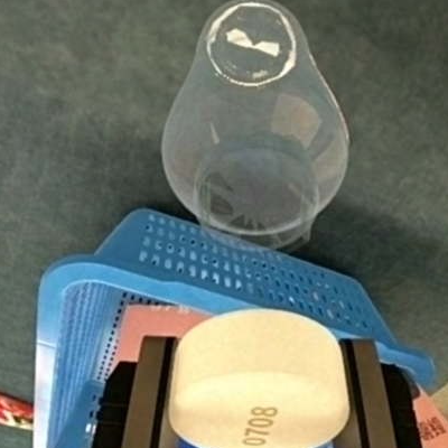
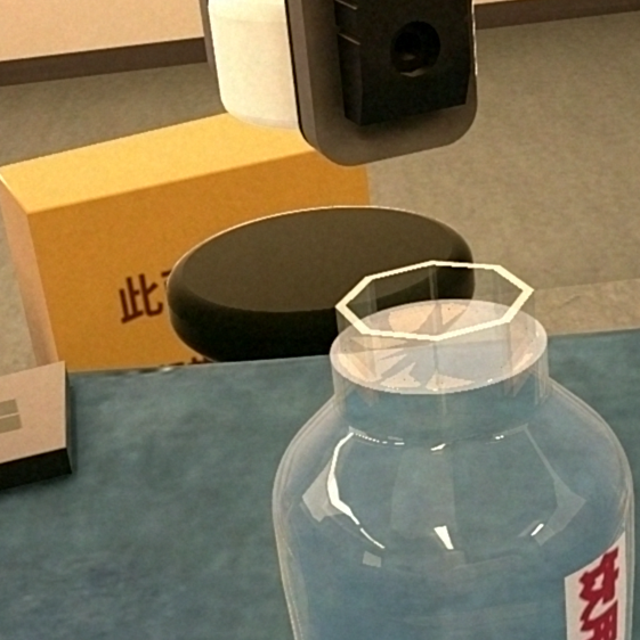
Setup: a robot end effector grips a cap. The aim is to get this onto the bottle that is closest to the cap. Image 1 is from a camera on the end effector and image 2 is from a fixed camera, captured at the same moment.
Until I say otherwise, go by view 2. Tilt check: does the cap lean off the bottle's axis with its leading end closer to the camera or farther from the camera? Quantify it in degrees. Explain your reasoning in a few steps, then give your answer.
If it were straight, the cap would be seen about 75° from end-on
It's seen about 75° from end-on
Its tail end leans 75 - 75 = 0°
Final answer: 0°
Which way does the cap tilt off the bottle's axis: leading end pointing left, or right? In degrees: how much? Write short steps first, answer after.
Leading end at [349, 94]
10 mm back along its center line: [342, 23]
If it were straight, that would be at [342, 23]
The difference has a component of 0.6 px right
At about 7.25 px/mm, that's 0.6 / 7.25 = 0.1 mm
Its tail end leans asin(0.1 / 10) = 1° that way, so its leading end points left
Final answer: Left, 1°
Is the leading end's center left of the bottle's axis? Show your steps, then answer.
Leading end at [349, 94], bottle at [433, 298]
Gap along the axis ≈ 34.5 mm
Pushed straight on, it lands at [372, 315]
Its miss has a component of 62.3 px left
Scale that way ≈ 6.53 px/mm
Offset = 62.3 / 6.53 = 9.5 mm
Final answer: Yes
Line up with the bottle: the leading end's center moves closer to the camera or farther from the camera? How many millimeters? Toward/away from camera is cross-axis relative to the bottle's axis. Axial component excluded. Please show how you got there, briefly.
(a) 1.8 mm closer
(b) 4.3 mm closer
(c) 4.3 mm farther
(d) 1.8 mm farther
View 2: leading end at [349, 94], bottle at [433, 298]
View 1: leading end at [258, 359], bottle at [256, 221]
Let g be the gap along the axis, d the offset away from view 2's camera, and s the offset to the right in view 2
s ≈ -9.5 mm
In view 2 it looks 29.7 mm out along the axis: 0.92 g + 0.4 d + 0.01 s = 29.7
In view 1 it looks 0.1 mm across the axis (right is positive): -0.91 d + 0.4 s = 0.1
Solving: g = 34.2 mm, d = -4.3 mm
Final answer: c
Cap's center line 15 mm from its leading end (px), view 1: [258, 421]
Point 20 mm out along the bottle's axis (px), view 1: [257, 278]
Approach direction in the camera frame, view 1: [0.04, -0.72, 0.69]
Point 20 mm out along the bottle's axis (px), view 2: [423, 175]
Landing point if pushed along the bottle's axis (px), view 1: [257, 252]
